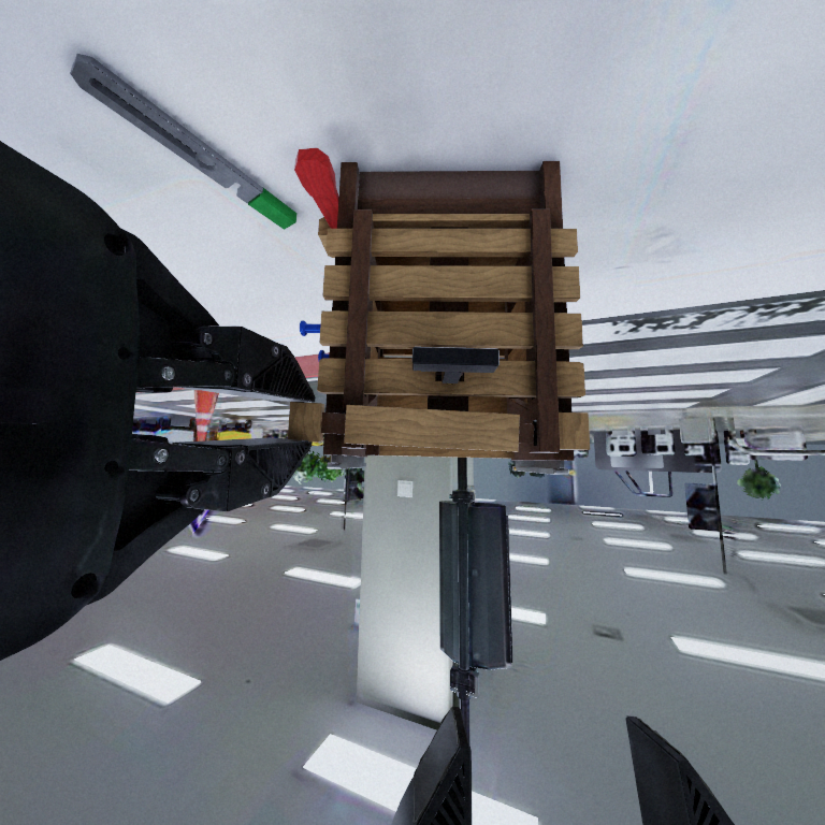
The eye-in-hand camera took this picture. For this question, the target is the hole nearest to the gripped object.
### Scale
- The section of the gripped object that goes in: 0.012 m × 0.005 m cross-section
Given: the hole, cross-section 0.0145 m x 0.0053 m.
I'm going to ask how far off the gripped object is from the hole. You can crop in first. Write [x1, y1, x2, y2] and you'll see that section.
[450, 370, 560, 480]
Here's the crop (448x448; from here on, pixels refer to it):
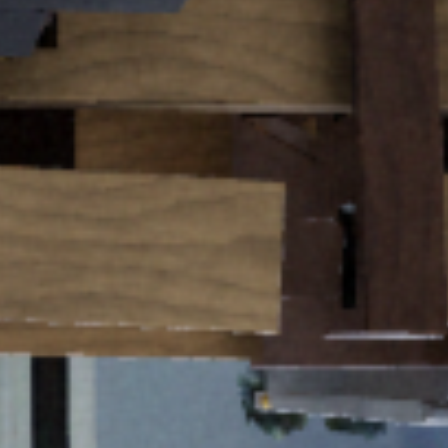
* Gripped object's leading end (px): (338, 260)
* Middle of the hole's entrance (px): (347, 256)
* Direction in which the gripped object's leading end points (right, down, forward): [1.00, 0.06, 0.07]
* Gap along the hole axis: 2.1 mm
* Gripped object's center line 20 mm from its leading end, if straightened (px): (201, 257)
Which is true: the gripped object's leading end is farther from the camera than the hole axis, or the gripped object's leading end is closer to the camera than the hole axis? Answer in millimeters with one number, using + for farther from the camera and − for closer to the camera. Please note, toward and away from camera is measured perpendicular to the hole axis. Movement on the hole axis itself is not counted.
-2.5
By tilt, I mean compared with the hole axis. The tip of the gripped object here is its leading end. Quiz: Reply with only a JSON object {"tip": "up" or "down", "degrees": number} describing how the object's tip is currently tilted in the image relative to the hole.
{"tip": "down", "degrees": 2}
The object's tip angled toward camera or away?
away
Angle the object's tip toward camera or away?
toward
